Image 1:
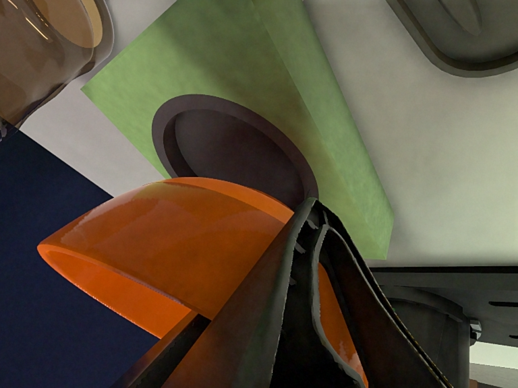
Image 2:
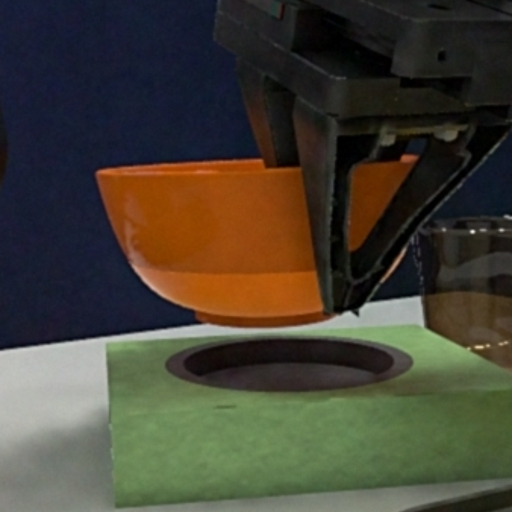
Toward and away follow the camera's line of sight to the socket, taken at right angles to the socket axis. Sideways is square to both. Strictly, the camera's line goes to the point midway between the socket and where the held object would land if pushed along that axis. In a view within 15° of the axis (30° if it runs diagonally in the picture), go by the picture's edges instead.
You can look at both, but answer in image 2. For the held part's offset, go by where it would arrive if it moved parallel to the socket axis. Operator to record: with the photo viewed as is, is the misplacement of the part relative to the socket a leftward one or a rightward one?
Leftward
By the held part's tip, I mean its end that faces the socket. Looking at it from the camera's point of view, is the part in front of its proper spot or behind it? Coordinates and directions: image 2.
front
